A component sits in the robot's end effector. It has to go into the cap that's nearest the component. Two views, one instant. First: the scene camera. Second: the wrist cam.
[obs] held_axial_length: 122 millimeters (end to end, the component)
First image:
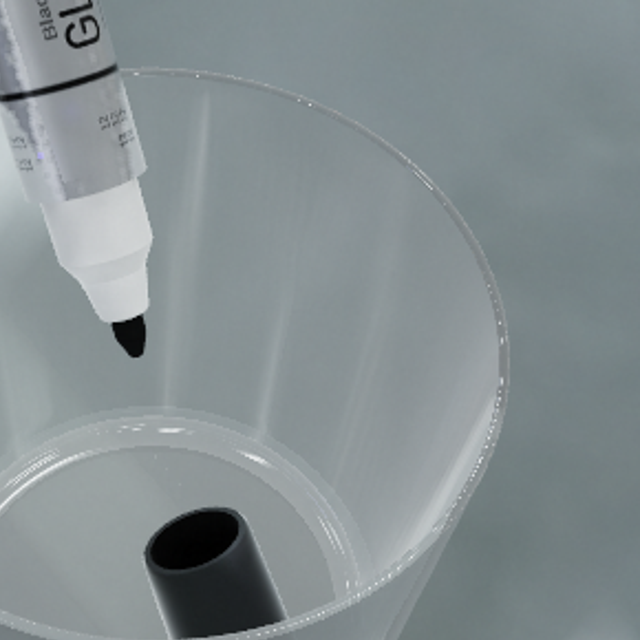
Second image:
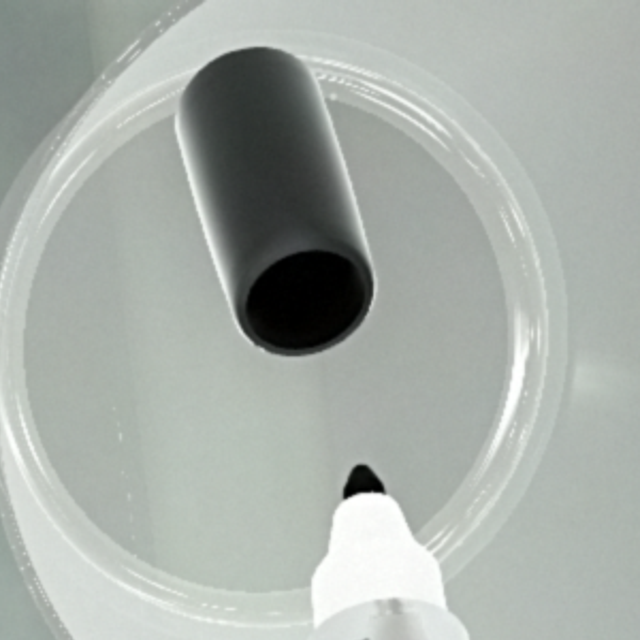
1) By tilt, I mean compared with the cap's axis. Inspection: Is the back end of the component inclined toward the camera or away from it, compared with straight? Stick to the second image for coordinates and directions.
The back end is inclined 2° away from the camera.
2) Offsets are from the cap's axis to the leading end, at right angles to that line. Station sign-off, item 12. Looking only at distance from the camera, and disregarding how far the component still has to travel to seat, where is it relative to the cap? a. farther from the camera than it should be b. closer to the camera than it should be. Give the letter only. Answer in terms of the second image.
b
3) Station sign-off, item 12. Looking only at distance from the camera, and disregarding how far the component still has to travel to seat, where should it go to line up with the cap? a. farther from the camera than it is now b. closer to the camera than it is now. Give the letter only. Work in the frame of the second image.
a
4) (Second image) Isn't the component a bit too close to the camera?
Yes
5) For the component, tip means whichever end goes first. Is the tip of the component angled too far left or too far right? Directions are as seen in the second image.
Too far right
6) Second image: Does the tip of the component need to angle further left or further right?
Further left
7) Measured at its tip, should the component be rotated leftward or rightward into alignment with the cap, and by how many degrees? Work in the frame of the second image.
Leftward, 7°
